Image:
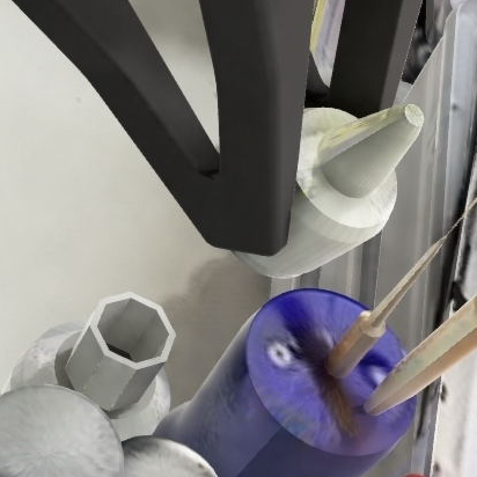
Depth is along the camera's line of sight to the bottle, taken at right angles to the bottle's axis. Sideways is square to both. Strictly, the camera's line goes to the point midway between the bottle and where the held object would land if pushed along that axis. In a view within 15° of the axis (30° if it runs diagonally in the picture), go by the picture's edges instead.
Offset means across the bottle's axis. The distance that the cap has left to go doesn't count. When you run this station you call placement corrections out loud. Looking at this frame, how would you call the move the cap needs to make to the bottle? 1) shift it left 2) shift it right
1

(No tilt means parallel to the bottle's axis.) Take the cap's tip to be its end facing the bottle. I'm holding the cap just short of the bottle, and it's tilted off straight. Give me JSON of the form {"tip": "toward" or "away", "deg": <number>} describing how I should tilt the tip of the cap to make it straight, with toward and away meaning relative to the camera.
{"tip": "toward", "deg": 5}

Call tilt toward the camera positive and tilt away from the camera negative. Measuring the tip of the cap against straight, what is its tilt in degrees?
-5°

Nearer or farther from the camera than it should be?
nearer

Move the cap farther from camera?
Yes

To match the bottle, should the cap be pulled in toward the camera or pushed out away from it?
Pushed out

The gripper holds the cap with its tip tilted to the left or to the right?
The tip is tilted to the left.
